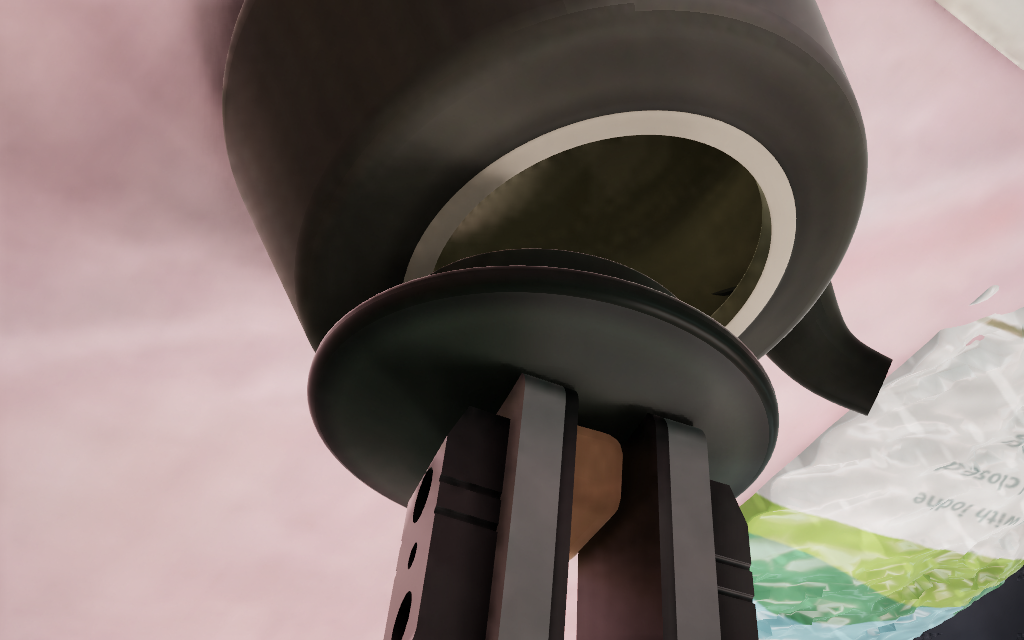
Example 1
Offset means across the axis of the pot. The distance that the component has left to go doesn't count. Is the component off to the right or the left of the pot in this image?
The left
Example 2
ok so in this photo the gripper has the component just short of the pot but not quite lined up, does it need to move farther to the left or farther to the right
farther to the right
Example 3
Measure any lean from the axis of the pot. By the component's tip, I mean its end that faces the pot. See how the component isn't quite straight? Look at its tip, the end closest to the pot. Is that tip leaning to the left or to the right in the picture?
Right
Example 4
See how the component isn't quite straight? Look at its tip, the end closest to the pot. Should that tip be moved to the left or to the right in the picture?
Left
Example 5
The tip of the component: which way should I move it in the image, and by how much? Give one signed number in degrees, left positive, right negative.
20.7°
